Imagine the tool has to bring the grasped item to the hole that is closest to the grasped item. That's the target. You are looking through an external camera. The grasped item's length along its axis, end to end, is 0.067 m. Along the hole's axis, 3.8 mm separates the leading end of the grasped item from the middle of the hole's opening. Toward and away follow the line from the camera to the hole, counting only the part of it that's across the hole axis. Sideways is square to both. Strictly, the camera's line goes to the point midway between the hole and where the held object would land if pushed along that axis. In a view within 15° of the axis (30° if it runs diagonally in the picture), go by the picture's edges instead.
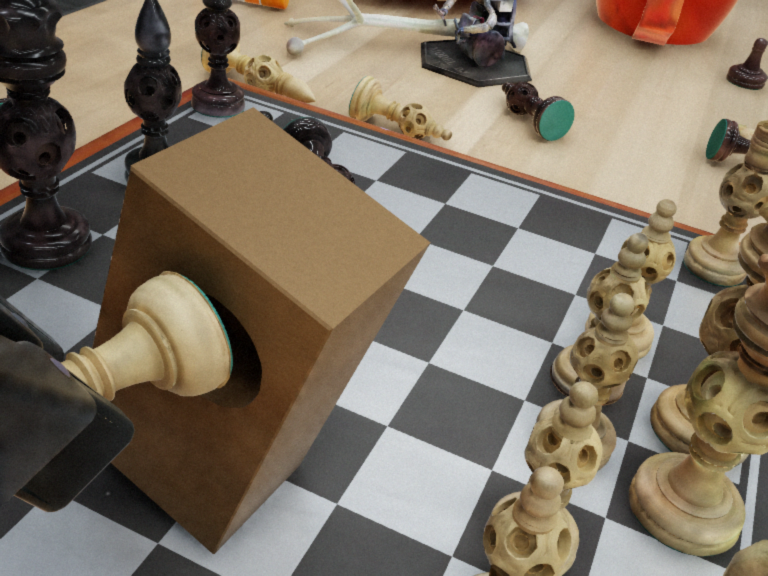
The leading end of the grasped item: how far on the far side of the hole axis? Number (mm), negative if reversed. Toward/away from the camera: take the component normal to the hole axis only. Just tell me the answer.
-7
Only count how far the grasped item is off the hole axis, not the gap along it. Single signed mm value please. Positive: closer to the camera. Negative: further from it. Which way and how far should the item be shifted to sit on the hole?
-7
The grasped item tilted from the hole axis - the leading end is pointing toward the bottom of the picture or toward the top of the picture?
down
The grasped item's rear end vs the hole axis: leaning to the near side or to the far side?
far side
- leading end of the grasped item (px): [195, 328]
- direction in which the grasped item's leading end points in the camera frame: [0.69, -0.38, 0.61]
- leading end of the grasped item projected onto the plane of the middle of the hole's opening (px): [206, 320]
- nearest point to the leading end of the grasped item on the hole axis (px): [196, 357]
